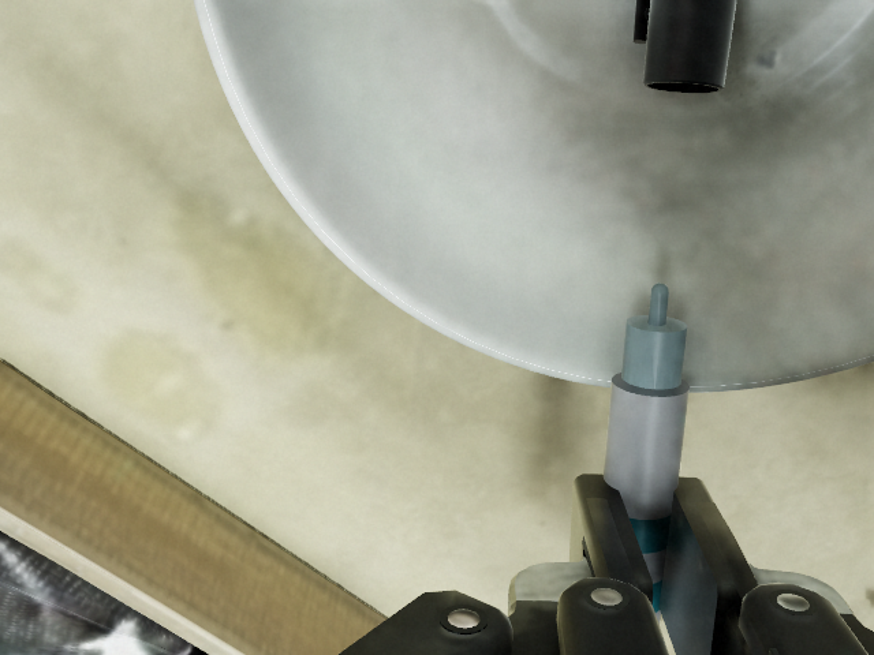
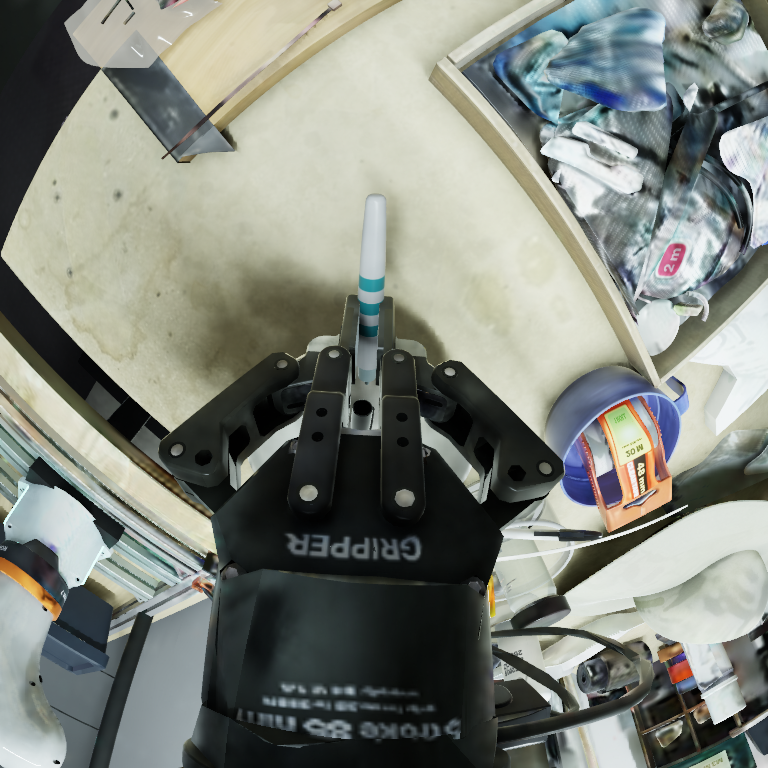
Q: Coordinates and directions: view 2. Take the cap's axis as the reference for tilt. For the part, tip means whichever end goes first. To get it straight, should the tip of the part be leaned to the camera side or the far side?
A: Lean it 9° to the far side.

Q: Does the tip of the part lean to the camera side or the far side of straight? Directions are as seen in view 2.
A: It leans to the camera side, by 9°.

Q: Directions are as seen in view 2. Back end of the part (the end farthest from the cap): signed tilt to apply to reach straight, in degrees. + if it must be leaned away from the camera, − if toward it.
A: -9°

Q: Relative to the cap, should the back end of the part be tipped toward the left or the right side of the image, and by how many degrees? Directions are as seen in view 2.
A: Toward the right side, 4 degrees

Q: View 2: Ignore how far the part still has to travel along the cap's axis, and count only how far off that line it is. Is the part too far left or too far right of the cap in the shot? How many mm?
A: Right, 0.7 mm

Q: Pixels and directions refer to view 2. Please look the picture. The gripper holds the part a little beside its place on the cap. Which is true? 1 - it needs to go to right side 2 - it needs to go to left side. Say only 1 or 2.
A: 2

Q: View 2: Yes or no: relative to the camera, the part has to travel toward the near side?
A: No
